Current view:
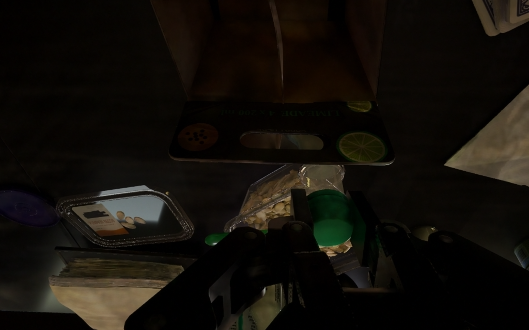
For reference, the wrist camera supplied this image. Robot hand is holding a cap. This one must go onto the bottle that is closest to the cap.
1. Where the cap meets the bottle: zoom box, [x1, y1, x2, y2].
[270, 150, 370, 250]
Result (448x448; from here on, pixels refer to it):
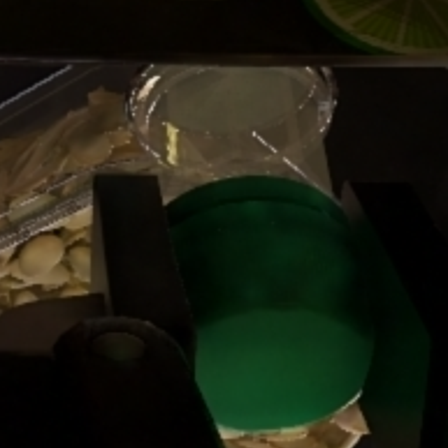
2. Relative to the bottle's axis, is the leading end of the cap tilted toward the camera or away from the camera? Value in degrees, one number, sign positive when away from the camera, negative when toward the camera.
3
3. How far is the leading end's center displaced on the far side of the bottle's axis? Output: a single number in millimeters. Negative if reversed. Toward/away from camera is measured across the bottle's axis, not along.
1.9
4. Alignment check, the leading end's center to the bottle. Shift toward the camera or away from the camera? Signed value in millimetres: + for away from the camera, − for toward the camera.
-1.9
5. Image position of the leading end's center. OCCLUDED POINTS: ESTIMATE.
(244, 246)
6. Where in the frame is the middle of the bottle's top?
(243, 207)
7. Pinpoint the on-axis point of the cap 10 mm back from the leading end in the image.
(255, 313)
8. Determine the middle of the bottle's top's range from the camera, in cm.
17.8 cm
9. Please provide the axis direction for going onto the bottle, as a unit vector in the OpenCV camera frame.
[0.03, -0.72, 0.70]
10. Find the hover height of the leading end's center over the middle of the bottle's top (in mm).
4.5
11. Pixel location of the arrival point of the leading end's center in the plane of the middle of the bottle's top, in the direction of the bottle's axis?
(241, 216)
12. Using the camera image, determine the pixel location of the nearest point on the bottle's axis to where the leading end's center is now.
(247, 236)
